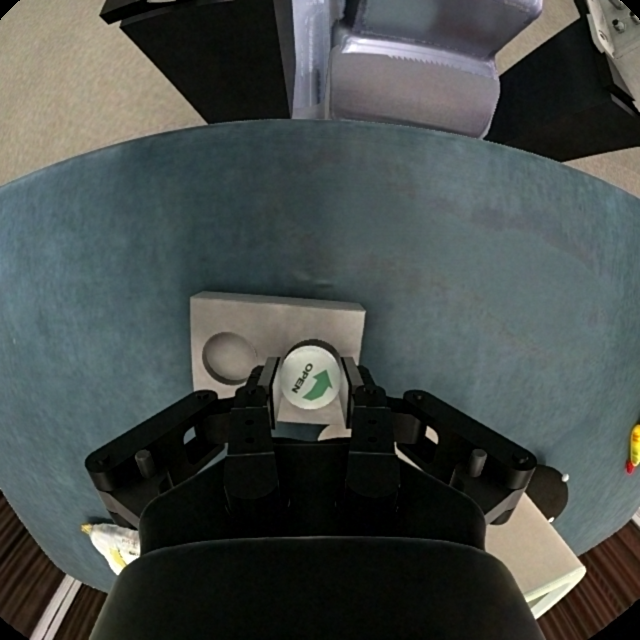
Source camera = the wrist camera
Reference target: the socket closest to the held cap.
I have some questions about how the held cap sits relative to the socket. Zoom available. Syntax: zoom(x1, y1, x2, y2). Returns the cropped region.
zoom(240, 300, 370, 430)
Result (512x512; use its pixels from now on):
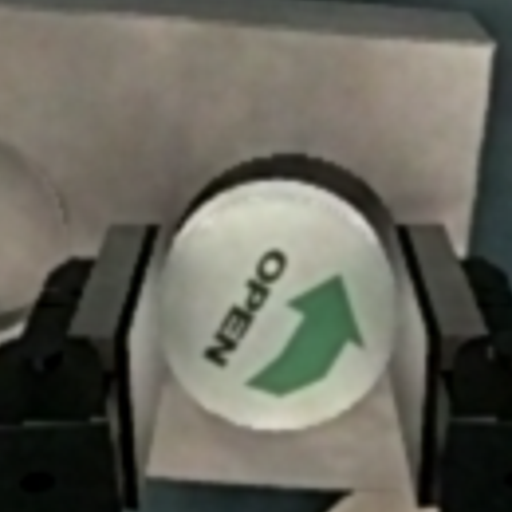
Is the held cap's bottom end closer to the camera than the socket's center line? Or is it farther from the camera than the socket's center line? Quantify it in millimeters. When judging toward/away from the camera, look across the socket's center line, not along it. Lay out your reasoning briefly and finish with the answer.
Leading end at (276, 294), socket at (287, 263)
Gap along the axis ≈ 17.1 mm
Pushed straight in, it lands at (276, 247)
Its miss has a component of 16.1 px closer to the camera
Scale that way ≈ 6.01 px/mm
Offset = 16.1 / 6.01 = 2.7 mm
Final answer: 2.7 mm closer
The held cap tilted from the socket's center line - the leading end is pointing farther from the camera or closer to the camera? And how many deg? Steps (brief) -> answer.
If it were straight, the held cap would be seen about 24° from end-on
It's seen about 12° from end-on
Its rear end leans 24 - 12 = 12° closer to the camera, so its leading end points farther from the camera
Final answer: 12° farther
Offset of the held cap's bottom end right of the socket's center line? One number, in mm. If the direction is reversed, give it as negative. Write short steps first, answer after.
Leading end at (276, 294), socket at (287, 263)
Gap along the axis ≈ 17.1 mm
Pushed straight in, it lands at (276, 247)
Its miss has a component of 10.6 px left
Scale that way ≈ 6.52 px/mm
Offset = 10.6 / 6.52 = 1.6 mm
Final answer: -1.6
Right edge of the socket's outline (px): (401, 260)
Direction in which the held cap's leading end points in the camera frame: [-0.04, -0.03, 1.00]
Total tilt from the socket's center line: 13°
